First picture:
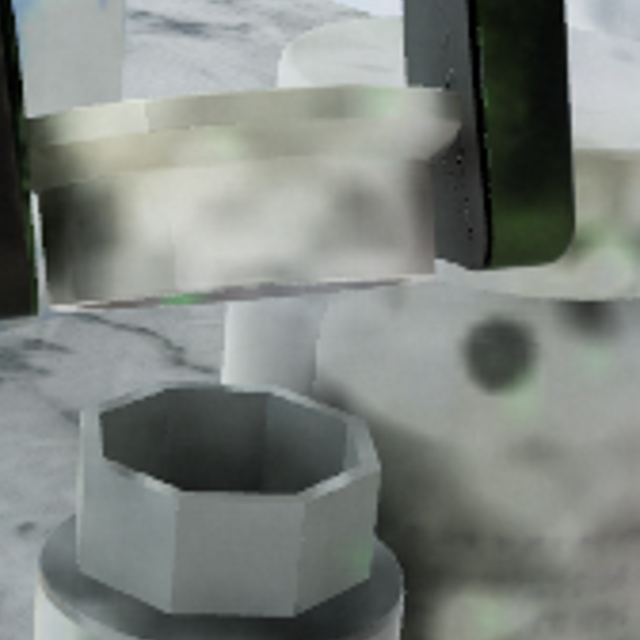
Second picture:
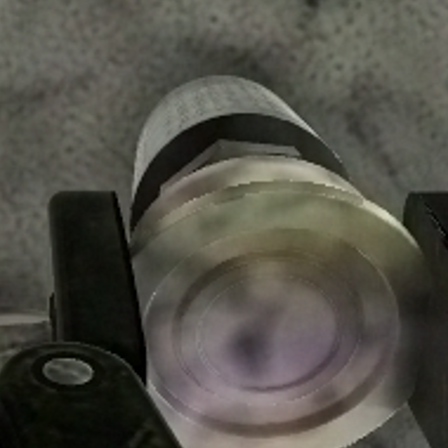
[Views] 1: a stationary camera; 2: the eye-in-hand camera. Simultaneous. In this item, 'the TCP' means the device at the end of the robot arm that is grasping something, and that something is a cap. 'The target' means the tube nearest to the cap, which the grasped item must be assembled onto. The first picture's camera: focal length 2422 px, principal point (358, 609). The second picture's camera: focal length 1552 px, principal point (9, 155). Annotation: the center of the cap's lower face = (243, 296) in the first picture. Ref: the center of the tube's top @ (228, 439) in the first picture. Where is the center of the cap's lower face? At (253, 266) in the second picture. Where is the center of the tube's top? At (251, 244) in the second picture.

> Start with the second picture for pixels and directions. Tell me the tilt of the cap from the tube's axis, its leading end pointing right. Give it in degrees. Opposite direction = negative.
-4
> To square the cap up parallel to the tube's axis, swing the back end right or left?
left
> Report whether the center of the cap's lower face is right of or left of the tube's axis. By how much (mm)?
left, 0.4 mm
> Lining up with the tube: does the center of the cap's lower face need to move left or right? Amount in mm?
right, 0.4 mm
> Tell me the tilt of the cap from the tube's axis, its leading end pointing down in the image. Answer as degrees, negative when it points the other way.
-24
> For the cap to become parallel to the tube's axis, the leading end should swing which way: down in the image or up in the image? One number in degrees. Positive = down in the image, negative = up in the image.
+24
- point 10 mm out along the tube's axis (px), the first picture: (238, 314)
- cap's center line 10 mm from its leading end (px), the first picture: (232, 159)
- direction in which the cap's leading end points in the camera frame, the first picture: [0.08, 0.99, 0.09]
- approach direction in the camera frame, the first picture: [-0.09, 0.88, 0.46]
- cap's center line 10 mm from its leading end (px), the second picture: (265, 320)
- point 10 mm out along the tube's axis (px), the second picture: (256, 260)
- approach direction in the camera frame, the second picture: [0.09, -0.11, 0.99]
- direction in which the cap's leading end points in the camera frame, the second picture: [0.01, -0.51, 0.86]
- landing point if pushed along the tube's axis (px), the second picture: (247, 248)
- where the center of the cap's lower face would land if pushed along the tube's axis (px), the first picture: (233, 436)
